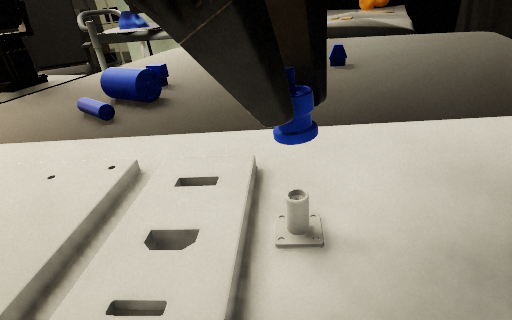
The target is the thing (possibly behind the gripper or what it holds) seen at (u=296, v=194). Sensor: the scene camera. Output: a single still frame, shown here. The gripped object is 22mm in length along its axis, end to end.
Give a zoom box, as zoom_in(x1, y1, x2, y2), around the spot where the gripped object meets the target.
zoom_in(150, 40, 350, 240)
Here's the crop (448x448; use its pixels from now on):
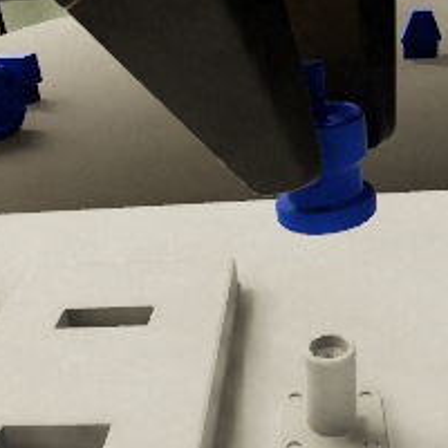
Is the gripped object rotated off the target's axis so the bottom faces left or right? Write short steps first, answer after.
Bottom at (326, 215)
20 mm back along its center line: (310, 78)
If it were straight, that would be at (321, 77)
The difference has a component of 11.4 px left
At about 7.56 px/mm, that's 11.4 / 7.56 = 1.5 mm
Its back end leans asin(1.5 / 20) = 4° that way, so its bottom points right
=> right
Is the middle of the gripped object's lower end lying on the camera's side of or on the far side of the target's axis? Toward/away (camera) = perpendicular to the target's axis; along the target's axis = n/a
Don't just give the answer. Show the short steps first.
Bottom at (326, 215), target at (329, 346)
Gap along the axis ≈ 21.7 mm
Pushed straight on, it lands at (331, 337)
Its miss has a component of 9.3 px away from the camera
Scale that way ≈ 3.59 px/mm
Offset = 9.3 / 3.59 = 2.6 mm
=> far side
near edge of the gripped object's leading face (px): (327, 235)
